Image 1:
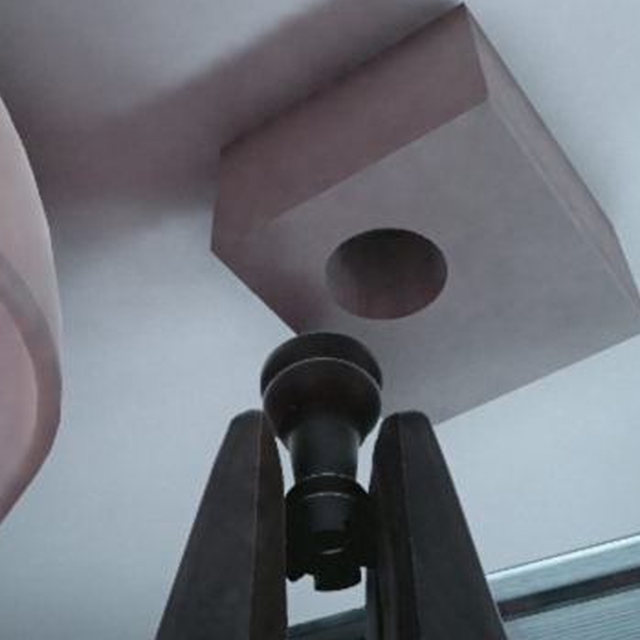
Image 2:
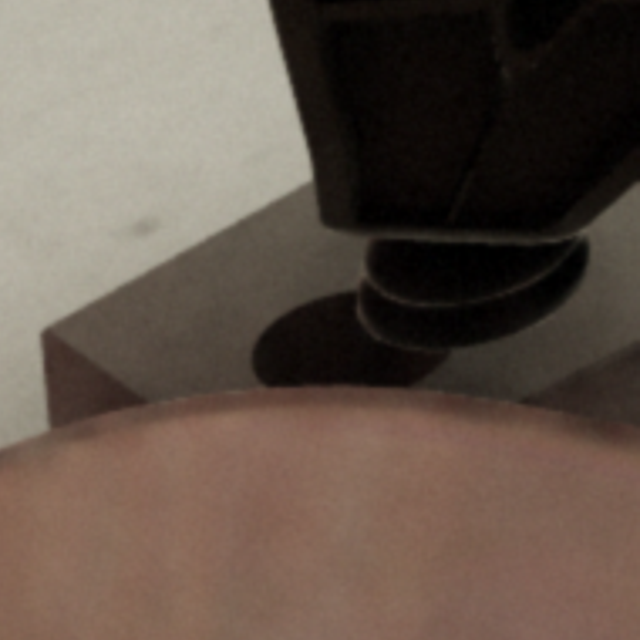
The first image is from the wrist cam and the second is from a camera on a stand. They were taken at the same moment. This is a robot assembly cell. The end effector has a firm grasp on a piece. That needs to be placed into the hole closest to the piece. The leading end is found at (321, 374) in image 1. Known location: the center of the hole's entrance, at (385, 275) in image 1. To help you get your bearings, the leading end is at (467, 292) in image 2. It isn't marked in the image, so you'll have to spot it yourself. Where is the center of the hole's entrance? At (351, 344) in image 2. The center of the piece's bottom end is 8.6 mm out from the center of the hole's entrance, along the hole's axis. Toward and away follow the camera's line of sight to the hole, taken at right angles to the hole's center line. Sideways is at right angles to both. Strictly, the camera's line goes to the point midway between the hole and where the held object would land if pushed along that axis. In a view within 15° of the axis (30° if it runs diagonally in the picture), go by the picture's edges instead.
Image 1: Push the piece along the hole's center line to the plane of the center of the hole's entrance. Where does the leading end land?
(319, 316)

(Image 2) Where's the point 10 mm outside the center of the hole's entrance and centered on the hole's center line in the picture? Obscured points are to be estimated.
(361, 232)

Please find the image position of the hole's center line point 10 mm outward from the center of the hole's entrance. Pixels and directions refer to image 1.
(392, 343)

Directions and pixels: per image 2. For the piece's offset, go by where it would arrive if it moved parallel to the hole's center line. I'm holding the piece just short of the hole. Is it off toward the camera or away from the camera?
It's off toward the camera.

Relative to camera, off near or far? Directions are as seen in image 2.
Near

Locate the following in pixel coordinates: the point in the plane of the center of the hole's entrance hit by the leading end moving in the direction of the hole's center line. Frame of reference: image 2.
(451, 392)

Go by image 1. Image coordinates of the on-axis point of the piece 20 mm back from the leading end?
(327, 535)

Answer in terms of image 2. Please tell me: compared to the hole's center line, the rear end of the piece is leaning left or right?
left

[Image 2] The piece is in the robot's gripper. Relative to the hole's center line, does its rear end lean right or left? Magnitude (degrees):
left, 4°

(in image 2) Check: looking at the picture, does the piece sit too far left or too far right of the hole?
Too far right
